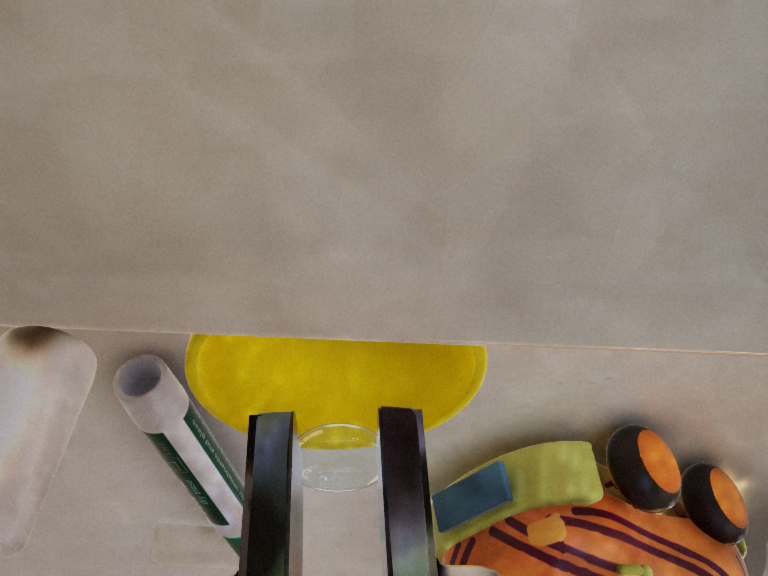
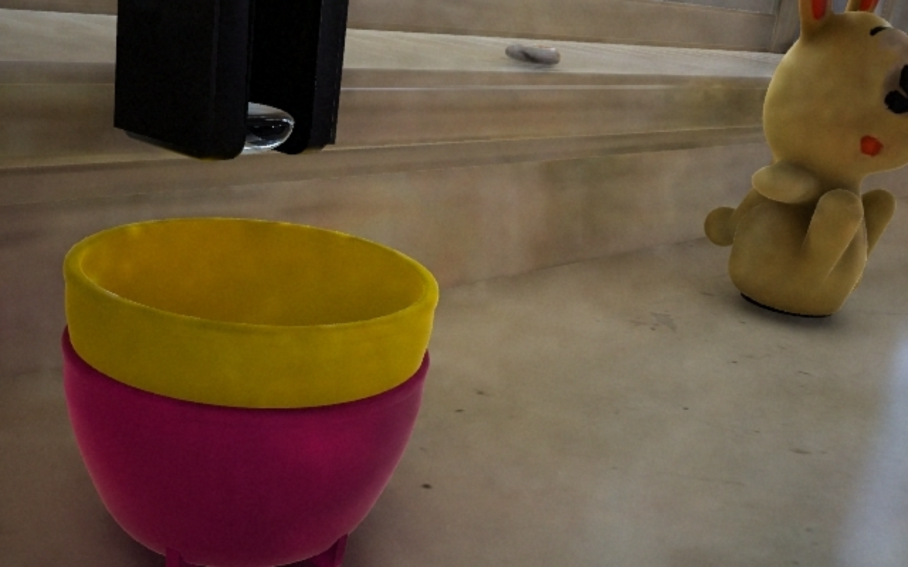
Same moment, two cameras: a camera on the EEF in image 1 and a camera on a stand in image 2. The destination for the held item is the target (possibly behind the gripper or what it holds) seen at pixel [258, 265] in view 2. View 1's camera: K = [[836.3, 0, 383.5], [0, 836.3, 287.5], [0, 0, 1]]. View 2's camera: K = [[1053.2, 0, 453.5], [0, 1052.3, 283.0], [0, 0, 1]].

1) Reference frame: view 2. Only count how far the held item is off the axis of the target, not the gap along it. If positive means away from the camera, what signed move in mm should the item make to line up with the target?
-5.5 mm
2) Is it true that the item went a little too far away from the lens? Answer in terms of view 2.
Yes
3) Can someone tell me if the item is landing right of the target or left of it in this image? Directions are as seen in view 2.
It's landing left of it.
